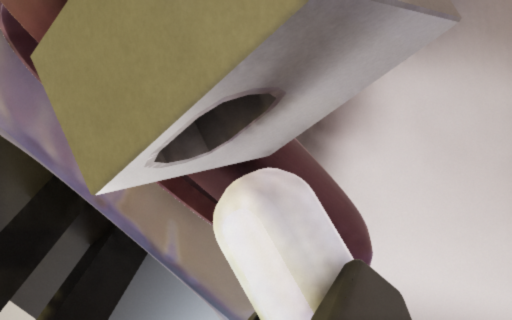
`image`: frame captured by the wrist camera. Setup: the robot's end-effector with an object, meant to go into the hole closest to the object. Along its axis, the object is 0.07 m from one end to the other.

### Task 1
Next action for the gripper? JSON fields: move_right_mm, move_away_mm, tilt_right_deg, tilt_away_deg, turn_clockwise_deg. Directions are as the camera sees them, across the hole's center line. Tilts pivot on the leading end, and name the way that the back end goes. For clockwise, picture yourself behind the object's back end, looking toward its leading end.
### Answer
{"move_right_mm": -0.6, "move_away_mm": -15.7, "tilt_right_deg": -3, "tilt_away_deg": -3, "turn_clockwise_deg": 0}
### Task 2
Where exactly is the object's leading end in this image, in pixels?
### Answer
(242, 177)
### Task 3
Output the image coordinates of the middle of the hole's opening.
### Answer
(215, 130)
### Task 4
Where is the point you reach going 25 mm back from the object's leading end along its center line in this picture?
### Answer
(300, 278)
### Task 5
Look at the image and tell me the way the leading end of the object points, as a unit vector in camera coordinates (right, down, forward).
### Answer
[-0.50, -0.86, 0.13]
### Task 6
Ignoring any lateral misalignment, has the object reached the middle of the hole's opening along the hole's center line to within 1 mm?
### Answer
No
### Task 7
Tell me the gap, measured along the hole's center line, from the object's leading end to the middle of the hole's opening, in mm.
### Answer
7.9 mm
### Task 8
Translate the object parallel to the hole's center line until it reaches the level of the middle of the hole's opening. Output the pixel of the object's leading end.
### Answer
(226, 146)
